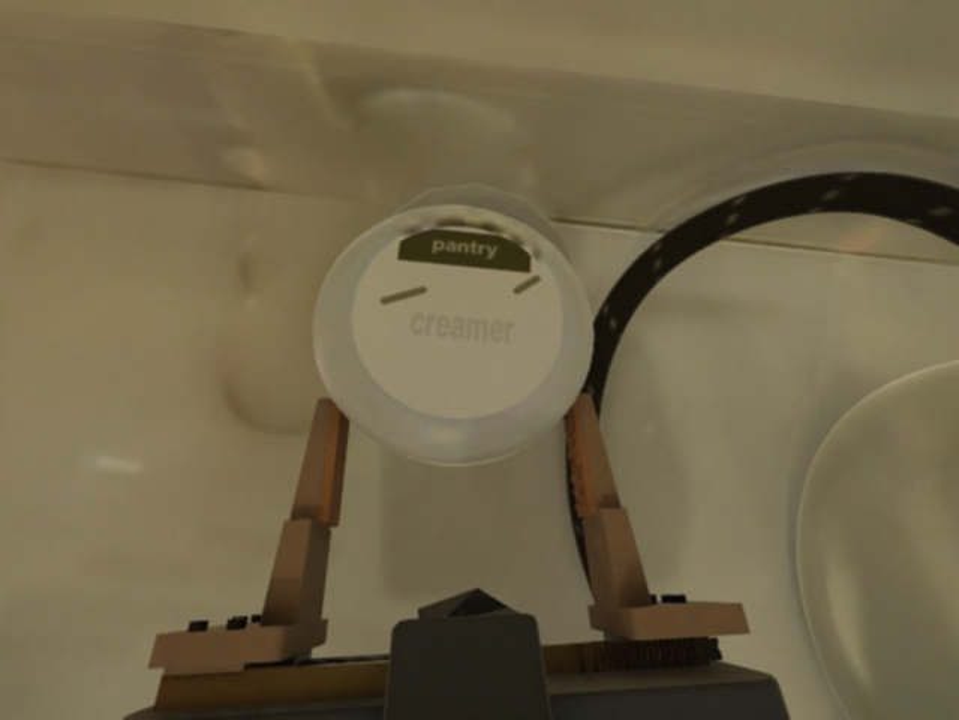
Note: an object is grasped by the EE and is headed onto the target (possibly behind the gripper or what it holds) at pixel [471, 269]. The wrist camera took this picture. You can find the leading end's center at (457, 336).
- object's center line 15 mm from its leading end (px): (458, 320)
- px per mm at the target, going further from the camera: 2.3
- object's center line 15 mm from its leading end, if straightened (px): (458, 319)
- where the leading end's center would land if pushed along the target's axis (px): (457, 343)
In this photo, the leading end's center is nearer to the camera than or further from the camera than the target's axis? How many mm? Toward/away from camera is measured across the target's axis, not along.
nearer, 31.0 mm
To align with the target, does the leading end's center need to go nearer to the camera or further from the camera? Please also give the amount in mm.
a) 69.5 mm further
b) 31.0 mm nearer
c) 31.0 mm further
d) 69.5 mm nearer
c
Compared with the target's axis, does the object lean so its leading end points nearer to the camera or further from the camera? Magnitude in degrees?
further, 1°
